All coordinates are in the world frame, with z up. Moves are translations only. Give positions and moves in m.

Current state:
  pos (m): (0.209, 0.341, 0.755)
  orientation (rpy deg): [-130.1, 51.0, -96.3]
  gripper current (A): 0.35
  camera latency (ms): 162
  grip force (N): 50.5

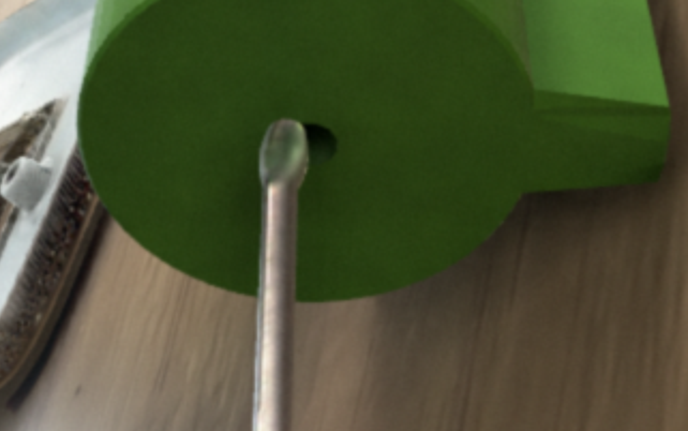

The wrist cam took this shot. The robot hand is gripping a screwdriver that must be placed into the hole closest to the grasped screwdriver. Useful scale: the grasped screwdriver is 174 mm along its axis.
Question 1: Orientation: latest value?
[-130.1, 51.0, -96.3]

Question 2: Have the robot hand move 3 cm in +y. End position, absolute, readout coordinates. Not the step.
(0.209, 0.371, 0.755)
